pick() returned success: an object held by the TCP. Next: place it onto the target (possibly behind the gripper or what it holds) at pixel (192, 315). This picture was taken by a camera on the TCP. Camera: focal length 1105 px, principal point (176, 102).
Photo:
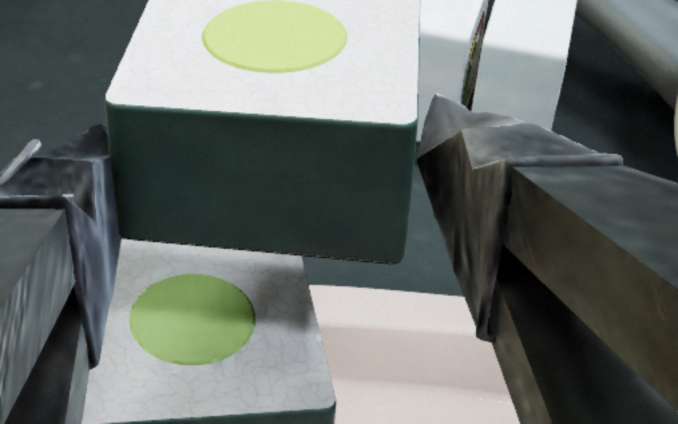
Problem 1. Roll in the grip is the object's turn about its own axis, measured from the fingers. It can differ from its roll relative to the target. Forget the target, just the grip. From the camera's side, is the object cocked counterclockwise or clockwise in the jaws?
clockwise
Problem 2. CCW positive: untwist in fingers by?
+11°
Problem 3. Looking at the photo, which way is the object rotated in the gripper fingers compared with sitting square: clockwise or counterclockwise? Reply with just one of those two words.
clockwise
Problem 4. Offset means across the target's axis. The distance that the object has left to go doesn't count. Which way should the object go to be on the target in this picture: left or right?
left
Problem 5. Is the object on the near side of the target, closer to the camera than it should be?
No
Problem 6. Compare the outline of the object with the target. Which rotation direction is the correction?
Counterclockwise
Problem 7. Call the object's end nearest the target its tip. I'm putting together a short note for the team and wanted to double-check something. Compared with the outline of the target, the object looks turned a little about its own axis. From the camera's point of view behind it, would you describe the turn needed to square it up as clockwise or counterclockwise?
Counterclockwise
